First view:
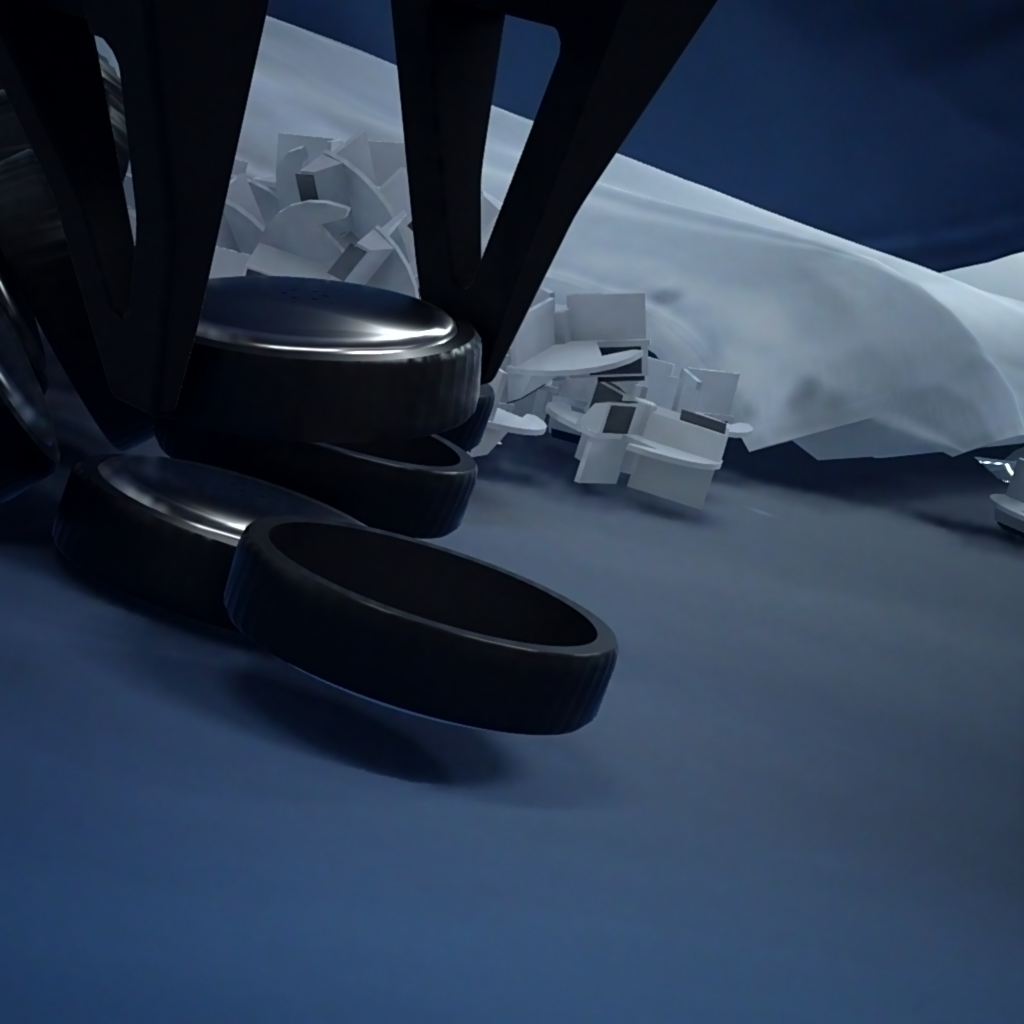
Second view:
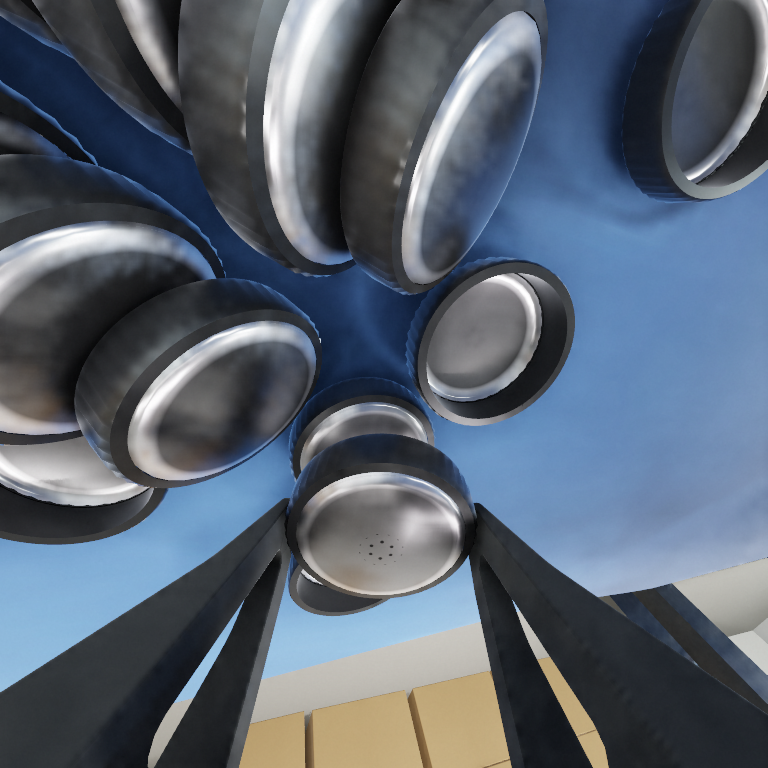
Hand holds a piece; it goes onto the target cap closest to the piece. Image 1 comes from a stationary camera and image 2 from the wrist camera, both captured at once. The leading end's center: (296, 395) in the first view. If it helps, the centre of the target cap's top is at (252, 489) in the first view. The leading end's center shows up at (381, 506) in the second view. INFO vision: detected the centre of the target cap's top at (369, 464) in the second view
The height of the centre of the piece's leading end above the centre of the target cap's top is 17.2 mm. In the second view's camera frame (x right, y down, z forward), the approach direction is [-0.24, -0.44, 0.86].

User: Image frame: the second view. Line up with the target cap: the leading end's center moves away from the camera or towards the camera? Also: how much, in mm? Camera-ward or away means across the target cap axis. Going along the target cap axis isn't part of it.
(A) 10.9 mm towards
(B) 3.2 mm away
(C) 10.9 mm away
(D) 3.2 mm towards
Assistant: D
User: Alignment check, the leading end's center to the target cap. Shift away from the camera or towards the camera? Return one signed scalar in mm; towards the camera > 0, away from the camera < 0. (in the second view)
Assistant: +3.2
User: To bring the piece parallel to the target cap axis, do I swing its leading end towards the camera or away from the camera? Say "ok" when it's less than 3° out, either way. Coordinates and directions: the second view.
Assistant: towards
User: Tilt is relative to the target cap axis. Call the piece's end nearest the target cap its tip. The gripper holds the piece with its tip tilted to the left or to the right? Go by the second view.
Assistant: The tip is tilted to the right.
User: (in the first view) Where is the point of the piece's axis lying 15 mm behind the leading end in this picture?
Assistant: (303, 302)
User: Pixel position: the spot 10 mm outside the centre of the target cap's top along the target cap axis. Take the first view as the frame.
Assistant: (270, 431)
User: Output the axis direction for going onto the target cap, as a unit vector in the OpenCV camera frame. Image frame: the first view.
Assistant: [-0.31, 0.94, 0.17]
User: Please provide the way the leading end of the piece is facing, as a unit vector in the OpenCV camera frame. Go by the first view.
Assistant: [-0.09, 0.96, 0.28]
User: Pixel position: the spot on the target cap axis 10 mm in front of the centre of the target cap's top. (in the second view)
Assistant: (374, 483)
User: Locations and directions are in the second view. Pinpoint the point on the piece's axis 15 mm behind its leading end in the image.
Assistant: (381, 546)
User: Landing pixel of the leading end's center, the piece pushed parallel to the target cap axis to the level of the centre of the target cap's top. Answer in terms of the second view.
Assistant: (370, 470)
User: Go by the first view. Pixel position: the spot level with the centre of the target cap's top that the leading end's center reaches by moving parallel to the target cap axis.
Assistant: (265, 496)
